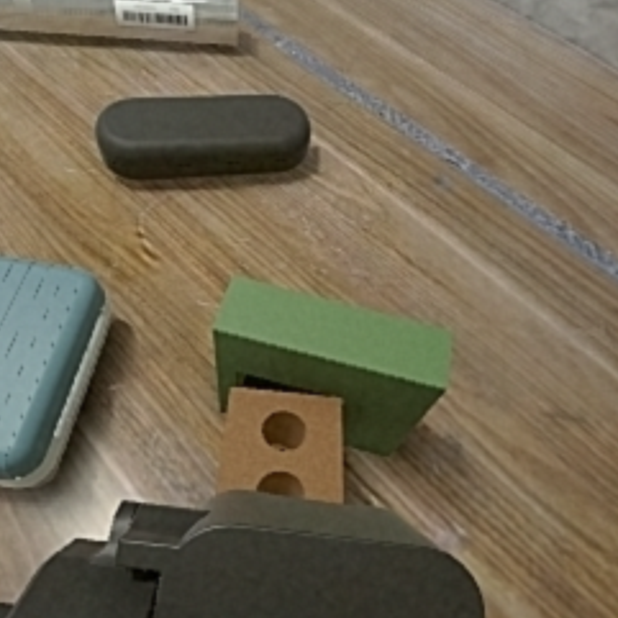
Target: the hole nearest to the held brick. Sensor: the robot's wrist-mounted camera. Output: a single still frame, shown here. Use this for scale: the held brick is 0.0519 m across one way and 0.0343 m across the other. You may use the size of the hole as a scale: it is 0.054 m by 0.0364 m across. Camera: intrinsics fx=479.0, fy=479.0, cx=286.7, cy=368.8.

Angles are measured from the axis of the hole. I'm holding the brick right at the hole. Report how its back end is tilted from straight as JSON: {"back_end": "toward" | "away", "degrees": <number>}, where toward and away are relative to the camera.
{"back_end": "toward", "degrees": 7}
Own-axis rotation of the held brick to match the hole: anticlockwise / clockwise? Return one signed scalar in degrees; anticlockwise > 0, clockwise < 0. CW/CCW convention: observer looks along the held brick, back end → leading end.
0
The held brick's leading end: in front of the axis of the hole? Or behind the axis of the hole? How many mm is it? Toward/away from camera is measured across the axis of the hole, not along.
Hard to tell from this view: probably between 17.0 mm in front and 3.0 mm in front. I'd look again from closer, or from another side.
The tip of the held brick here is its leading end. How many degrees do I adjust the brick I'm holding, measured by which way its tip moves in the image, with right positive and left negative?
10°
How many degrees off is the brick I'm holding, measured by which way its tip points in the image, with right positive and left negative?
-10°
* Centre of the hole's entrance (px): (286, 401)
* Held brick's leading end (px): (282, 410)
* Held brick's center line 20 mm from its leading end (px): (280, 447)
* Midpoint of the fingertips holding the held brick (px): (269, 557)
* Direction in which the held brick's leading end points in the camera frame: [0.05, -0.81, 0.58]
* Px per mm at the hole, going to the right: 2.0
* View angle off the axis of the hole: 65°
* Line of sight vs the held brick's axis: 60°
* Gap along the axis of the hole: 8.1 mm
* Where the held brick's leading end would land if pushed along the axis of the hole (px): (286, 395)
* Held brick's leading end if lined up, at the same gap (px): (282, 415)
